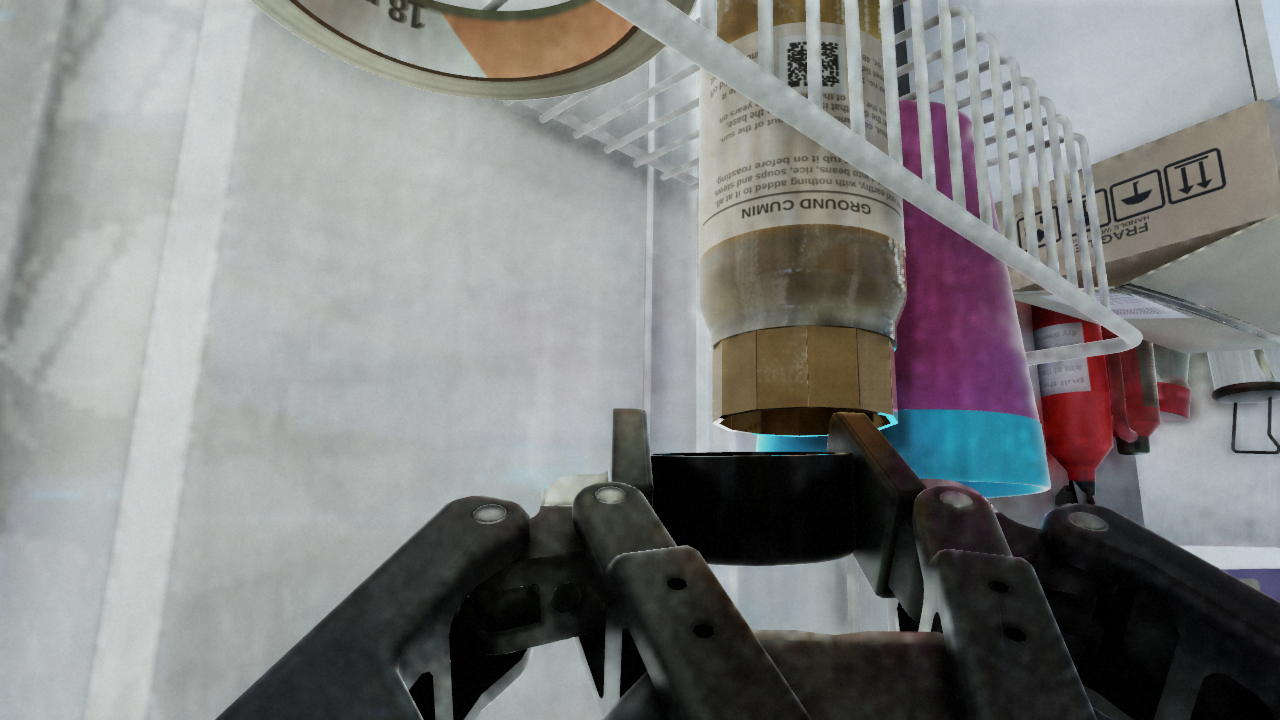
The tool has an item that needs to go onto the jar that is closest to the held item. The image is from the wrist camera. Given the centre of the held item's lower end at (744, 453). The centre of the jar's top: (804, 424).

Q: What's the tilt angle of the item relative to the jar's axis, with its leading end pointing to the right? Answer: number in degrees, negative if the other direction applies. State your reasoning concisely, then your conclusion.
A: Leading end at (744, 453)
10 mm back along its center line: (745, 502)
If it were straight, that would be at (744, 502)
The difference has a component of 0.7 px to the right
At about 4.93 px/mm, that's 0.7 / 4.93 = 0.1 mm
Its rear end leans asin(0.1 / 10) = 1° that way, so its leading end points to the left
=> -1
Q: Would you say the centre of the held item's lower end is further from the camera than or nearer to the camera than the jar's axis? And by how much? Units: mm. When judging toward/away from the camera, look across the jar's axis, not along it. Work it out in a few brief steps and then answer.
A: Leading end at (744, 453), jar at (804, 424)
Gap along the axis ≈ 6.6 mm
Pushed straight on, it lands at (743, 422)
Its miss has a component of 2.1 px nearer to the camera
Scale that way ≈ 0.74 px/mm
Offset = 2.1 / 0.74 = 2.8 mm
=> 2.8 mm nearer
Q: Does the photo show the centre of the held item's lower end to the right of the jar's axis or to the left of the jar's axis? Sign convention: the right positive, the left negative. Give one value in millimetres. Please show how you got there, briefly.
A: Leading end at (744, 453), jar at (804, 424)
Gap along the axis ≈ 6.6 mm
Pushed straight on, it lands at (743, 422)
Its miss has a component of 60.5 px to the left
Scale that way ≈ 4.85 px/mm
Offset = 60.5 / 4.85 = 12.5 mm
=> -12.5
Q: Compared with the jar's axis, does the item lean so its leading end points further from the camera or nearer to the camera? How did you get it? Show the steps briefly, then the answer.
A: If it were straight, the item would be seen about 83° from end-on
It's seen about 91° from end-on
Its rear end leans 91 - 83 = 8° further from the camera, so its leading end points nearer to the camera
=> Nearer
